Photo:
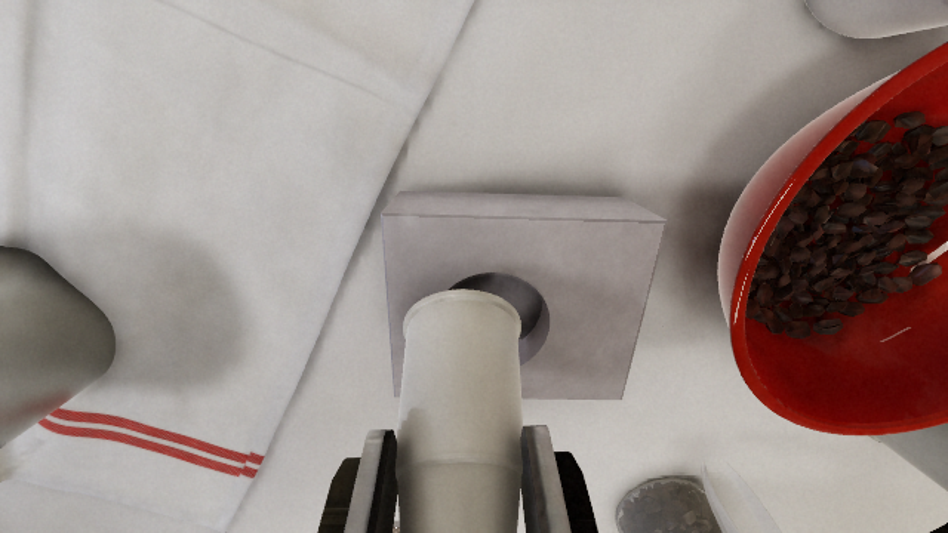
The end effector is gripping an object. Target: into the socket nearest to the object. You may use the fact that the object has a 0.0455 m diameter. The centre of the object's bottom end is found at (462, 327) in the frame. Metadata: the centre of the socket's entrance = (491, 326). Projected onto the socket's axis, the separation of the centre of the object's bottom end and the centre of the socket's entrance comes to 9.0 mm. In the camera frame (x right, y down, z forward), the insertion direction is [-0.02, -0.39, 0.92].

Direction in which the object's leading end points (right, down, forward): [-0.03, -0.71, 0.70]

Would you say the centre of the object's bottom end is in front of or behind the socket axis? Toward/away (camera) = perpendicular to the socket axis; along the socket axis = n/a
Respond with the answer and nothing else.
In front

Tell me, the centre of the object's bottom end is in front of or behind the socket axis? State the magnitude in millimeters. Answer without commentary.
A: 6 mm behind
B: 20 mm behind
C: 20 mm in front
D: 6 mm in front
D
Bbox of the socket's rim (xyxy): [432, 272, 549, 373]

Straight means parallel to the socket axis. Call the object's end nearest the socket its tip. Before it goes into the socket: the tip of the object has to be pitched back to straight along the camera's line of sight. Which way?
Away from the lens

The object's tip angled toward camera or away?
toward
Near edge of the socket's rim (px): (489, 272)
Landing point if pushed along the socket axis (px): (462, 315)
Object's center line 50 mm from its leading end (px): (463, 469)

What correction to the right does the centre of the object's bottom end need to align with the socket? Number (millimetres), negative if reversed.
12

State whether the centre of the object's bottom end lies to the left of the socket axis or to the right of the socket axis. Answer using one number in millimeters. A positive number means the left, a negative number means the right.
12
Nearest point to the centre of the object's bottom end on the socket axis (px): (492, 338)
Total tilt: 22°
